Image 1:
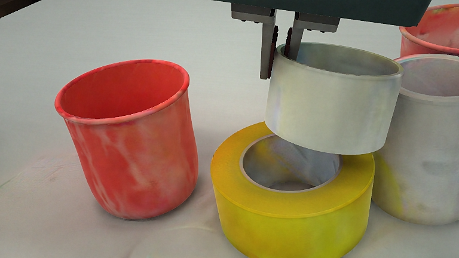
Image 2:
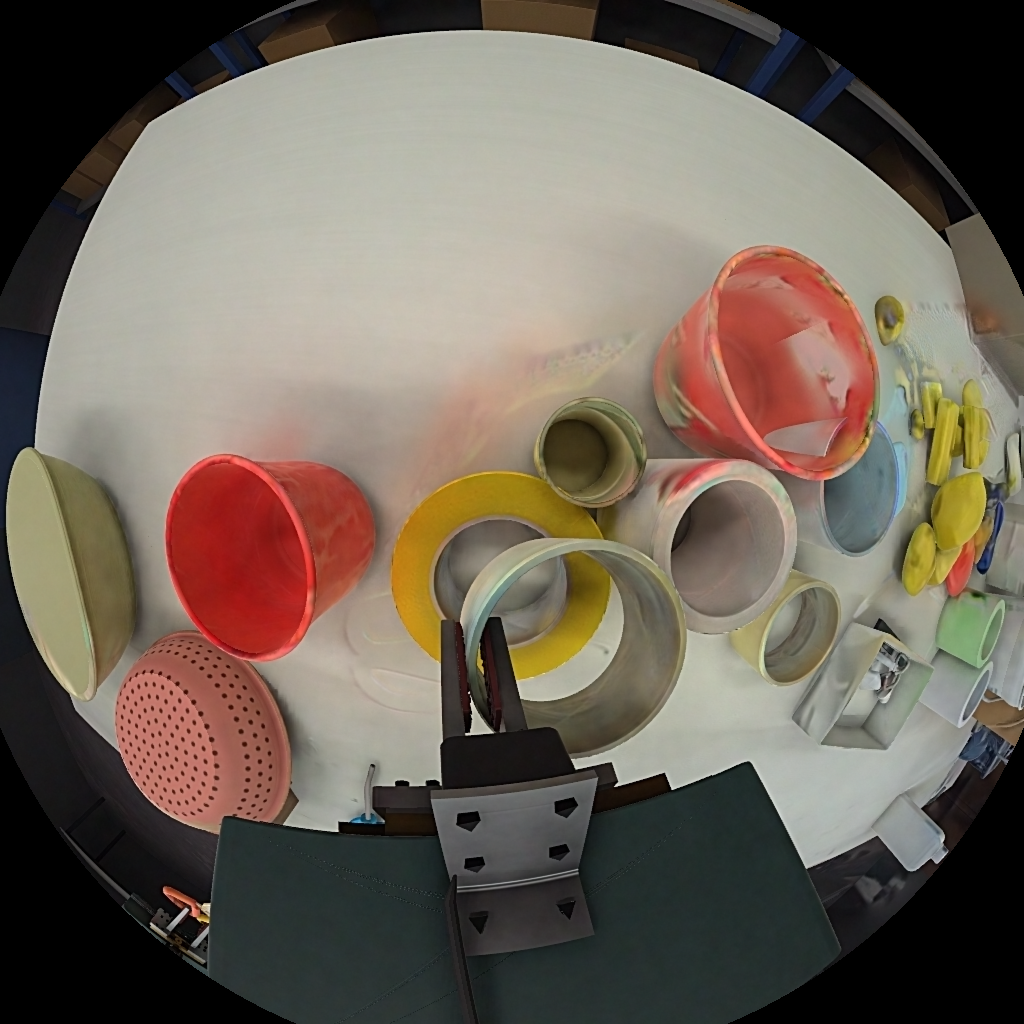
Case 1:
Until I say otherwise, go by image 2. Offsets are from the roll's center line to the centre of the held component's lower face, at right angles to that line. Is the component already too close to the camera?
No
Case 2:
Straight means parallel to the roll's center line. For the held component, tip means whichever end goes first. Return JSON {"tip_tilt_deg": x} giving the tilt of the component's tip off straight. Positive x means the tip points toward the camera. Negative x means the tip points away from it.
{"tip_tilt_deg": -10}
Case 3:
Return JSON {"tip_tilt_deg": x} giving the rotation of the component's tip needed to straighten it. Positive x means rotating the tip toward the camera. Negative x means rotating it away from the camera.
{"tip_tilt_deg": 10}
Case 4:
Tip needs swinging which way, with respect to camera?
Toward the camera.
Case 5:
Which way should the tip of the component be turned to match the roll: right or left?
Right
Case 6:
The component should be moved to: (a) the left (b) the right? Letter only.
a
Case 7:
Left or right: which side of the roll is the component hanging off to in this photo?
right
